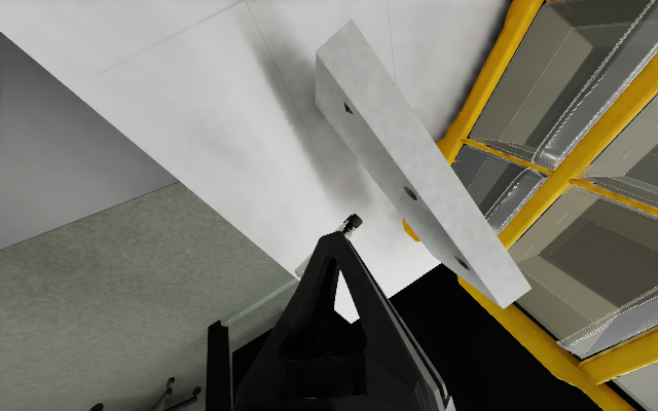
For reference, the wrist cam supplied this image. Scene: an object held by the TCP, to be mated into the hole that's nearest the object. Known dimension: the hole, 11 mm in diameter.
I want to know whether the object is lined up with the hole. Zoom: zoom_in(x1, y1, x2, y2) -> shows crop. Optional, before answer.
zoom_in(330, 140, 450, 260)
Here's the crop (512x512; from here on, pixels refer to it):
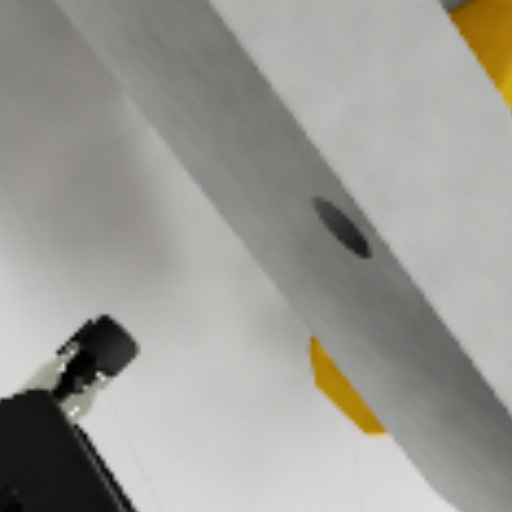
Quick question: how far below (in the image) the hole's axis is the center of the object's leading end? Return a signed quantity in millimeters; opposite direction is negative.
-7.8
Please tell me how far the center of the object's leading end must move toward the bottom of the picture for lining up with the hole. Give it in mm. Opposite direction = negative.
7.8
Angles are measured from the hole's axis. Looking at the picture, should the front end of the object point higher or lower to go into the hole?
lower
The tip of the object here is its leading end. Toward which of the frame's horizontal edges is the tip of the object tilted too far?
Toward the top edge
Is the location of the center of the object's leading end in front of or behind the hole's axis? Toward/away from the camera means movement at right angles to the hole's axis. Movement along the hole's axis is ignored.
Behind
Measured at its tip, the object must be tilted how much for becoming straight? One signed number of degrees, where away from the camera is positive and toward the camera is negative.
-8°
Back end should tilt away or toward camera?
away
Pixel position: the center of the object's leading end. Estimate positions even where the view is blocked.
(122, 331)
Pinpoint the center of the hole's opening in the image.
(340, 227)
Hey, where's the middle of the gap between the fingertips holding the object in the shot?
(21, 420)
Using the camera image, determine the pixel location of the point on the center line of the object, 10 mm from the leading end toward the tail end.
(73, 379)
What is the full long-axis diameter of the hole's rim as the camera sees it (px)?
82
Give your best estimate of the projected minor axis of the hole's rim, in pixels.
22
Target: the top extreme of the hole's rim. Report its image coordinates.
(313, 196)
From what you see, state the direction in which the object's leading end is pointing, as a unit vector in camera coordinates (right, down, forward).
[0.72, -0.69, 0.08]
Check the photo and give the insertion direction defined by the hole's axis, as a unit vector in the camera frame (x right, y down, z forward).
[0.77, -0.64, -0.07]
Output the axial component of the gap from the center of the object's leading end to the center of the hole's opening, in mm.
31.9
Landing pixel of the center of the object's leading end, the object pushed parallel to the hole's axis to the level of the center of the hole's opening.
(296, 190)
